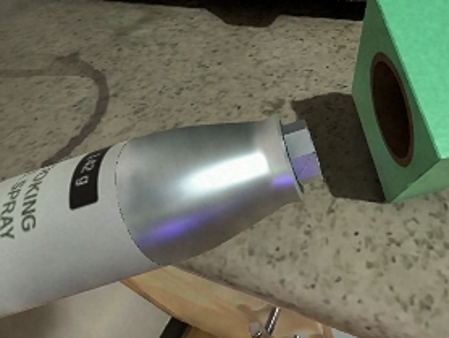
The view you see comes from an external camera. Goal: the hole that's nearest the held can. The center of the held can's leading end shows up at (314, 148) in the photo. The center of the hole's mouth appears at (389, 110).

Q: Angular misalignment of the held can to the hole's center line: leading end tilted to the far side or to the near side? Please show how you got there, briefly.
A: If it were straight, the held can would be seen about 87° from end-on
It's seen about 91° from end-on
Its back end leans 91 - 87 = 4° to the far side, so its leading end points to the near side
So: Near side
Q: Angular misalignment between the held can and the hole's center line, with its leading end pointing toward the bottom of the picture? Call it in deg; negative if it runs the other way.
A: -4
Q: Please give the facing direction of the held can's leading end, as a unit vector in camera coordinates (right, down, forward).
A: [0.95, -0.31, -0.03]
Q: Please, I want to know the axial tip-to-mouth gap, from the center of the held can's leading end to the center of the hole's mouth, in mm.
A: 33.5
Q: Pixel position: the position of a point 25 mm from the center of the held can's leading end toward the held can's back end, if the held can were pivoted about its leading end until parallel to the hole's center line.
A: (252, 163)
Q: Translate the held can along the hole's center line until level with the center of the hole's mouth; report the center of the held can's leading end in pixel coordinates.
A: (394, 129)
